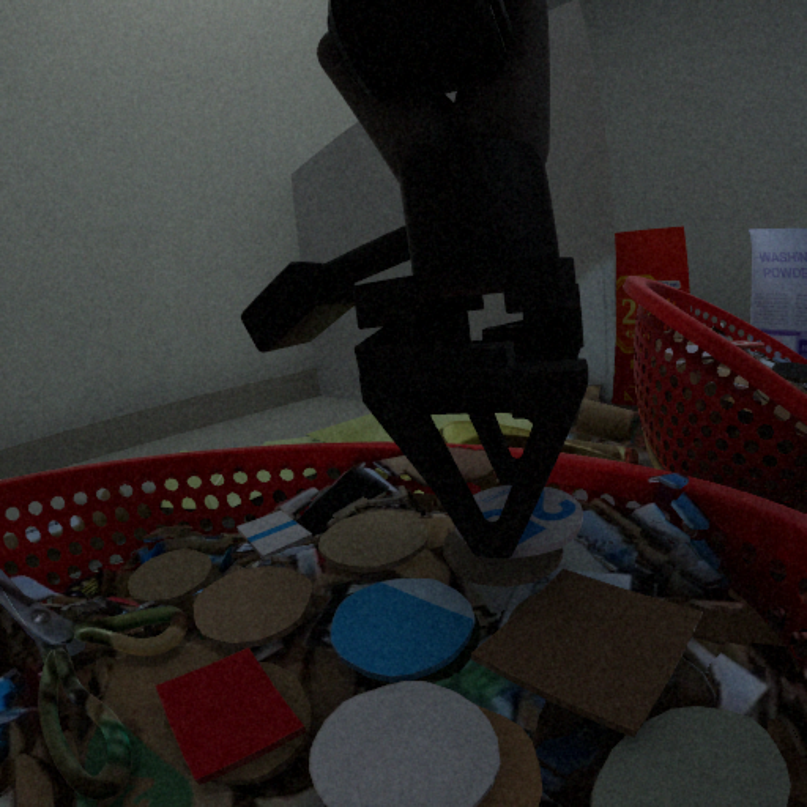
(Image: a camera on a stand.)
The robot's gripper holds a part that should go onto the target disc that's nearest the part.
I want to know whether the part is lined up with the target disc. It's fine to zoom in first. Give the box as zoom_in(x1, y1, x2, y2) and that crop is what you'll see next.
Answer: zoom_in(350, 370, 650, 670)
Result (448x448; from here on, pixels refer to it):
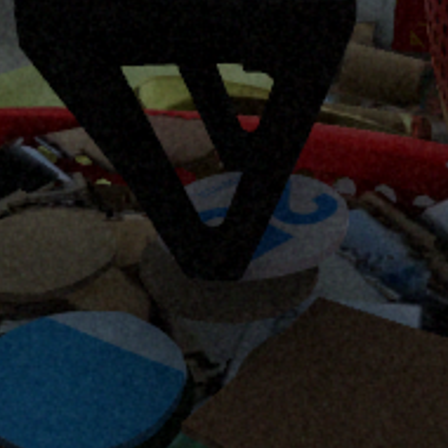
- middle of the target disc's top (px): [230, 257]
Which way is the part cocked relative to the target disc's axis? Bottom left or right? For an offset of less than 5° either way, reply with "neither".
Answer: neither
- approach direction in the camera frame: [0.13, 0.97, 0.21]
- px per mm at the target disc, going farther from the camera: 1.8
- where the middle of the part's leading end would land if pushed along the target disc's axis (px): [251, 259]
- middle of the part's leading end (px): [251, 223]
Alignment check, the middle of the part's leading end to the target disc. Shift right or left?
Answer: left
